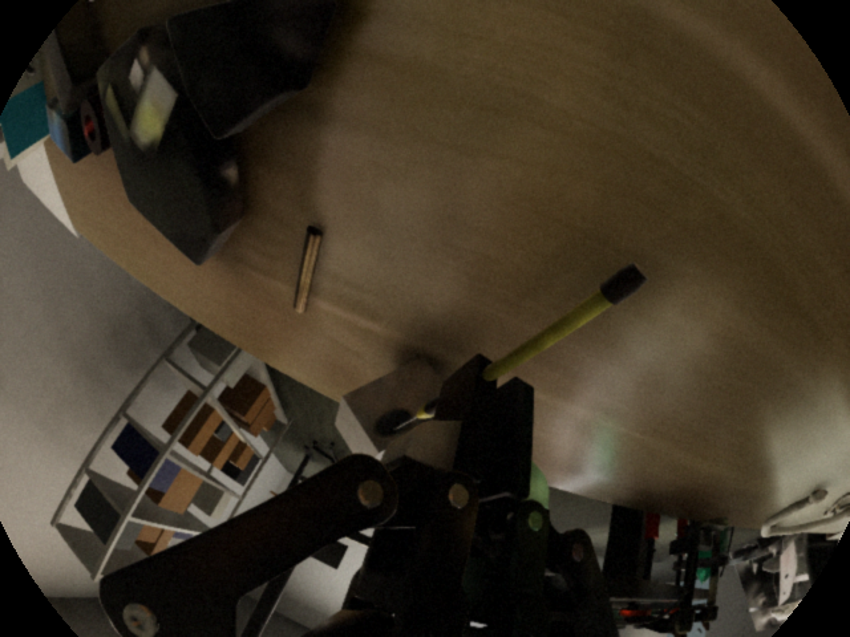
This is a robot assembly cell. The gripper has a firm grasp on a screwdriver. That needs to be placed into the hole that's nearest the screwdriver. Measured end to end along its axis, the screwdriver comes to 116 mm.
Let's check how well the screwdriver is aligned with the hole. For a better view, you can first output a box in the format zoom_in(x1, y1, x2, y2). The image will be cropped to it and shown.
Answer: zoom_in(350, 380, 490, 520)
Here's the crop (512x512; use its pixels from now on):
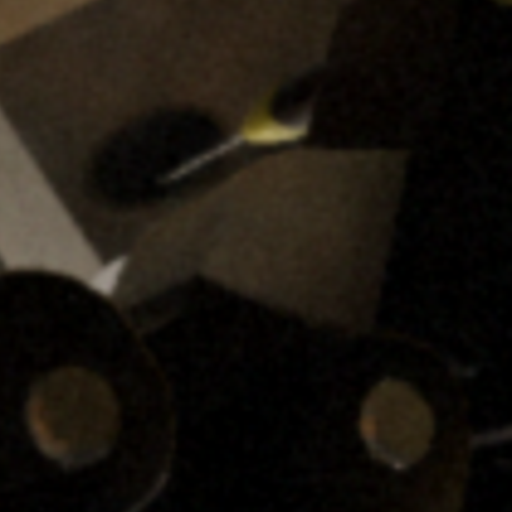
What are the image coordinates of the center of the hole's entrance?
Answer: (158, 156)
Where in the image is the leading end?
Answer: (153, 183)
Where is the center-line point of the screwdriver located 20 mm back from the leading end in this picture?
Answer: (234, 139)
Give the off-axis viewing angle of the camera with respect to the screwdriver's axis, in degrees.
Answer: 29.6
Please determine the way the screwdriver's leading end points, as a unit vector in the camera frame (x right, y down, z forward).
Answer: [-0.51, 0.51, 0.69]
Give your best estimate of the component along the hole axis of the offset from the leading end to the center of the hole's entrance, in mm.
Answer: 7
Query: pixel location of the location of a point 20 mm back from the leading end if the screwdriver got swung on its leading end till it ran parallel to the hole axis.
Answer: (197, 130)
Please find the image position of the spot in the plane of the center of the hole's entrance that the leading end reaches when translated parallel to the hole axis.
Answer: (141, 197)
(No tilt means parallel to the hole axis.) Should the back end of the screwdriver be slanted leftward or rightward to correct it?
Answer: It should be slanted leftward.
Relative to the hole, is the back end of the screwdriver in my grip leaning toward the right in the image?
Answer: Yes
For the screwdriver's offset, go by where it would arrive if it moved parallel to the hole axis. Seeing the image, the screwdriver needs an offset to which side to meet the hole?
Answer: The right
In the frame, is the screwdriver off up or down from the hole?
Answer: down
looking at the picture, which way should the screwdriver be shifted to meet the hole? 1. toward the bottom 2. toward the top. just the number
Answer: 2
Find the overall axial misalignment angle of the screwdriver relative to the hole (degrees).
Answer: 12.4
